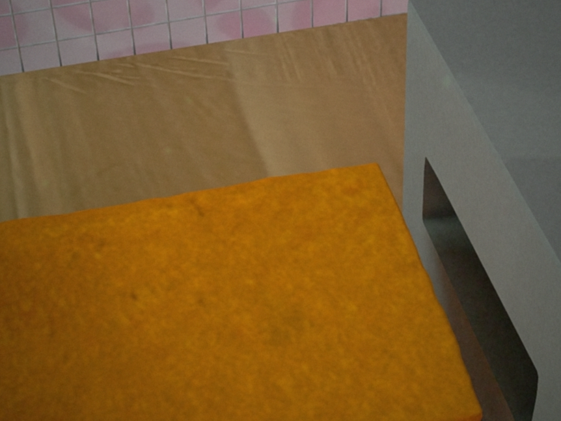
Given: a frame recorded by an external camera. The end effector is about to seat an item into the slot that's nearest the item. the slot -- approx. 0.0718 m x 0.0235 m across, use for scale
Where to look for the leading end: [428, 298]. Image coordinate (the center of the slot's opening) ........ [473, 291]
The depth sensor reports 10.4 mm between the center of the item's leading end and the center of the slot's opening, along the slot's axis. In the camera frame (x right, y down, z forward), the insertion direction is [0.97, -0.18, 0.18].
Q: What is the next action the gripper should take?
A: Tilt the item's back end 4° further from the camera, pivoting on its leading end. Roll it 12° anticlockwise, as seen from its back end. Then slide it straight in.
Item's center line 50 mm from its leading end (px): [204, 341]
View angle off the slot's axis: 74°
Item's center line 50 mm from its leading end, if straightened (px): [203, 344]
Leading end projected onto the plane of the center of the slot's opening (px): [473, 289]
